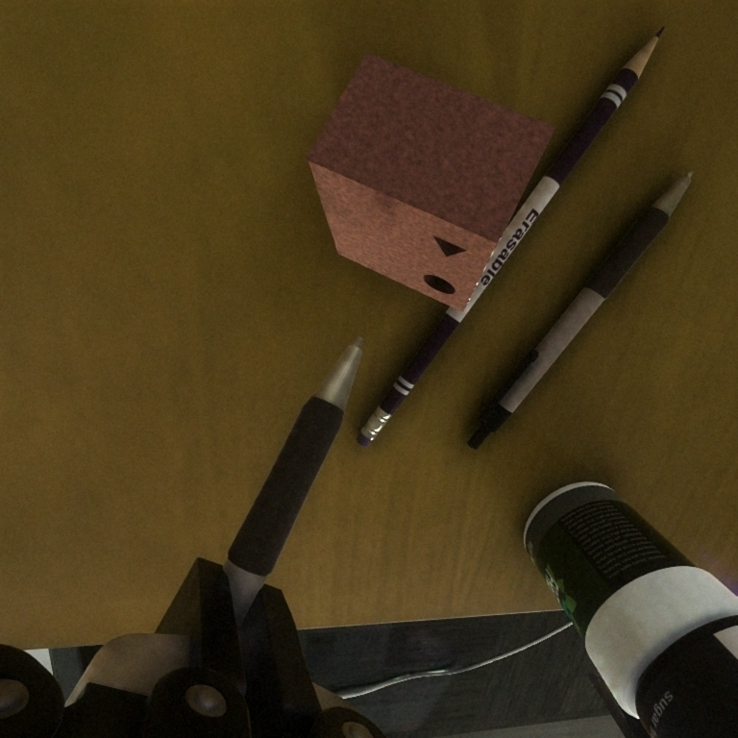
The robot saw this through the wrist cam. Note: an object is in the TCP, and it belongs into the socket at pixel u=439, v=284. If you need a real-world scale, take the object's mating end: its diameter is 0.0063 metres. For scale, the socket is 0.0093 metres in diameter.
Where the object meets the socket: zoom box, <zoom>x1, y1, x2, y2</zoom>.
<zoom>230, 180, 520, 470</zoom>
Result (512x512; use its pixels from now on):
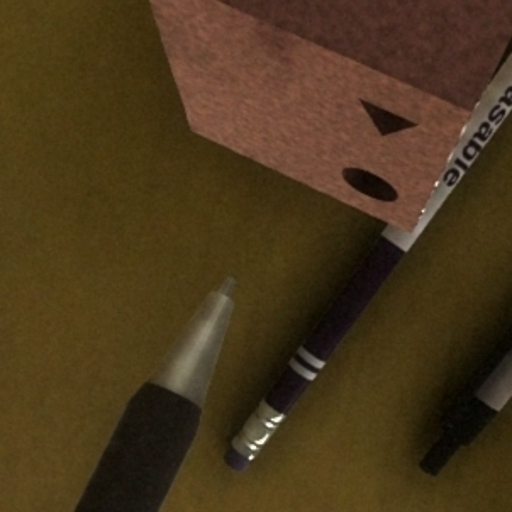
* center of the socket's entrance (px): [369, 184]
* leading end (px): [231, 278]
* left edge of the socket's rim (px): [341, 170]
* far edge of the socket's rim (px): [363, 193]
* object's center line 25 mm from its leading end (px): [152, 440]
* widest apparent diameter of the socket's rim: 62 px
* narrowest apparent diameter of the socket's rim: 22 px
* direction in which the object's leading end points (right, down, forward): [0.41, -0.87, 0.27]
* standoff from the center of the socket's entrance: 23.4 mm
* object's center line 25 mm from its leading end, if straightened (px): [146, 438]
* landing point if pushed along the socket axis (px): [306, 137]
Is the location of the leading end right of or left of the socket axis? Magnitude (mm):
left, 11.4 mm
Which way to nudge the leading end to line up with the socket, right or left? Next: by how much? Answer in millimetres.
right, 11.4 mm
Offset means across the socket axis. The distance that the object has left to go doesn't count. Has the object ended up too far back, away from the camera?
No
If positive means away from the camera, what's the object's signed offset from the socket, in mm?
-5.3 mm
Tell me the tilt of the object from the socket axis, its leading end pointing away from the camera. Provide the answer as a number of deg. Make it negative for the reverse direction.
9
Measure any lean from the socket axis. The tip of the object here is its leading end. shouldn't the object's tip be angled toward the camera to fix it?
yes
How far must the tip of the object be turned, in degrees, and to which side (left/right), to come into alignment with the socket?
2 degrees, right
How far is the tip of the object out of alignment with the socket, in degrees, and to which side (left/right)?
2 degrees, left
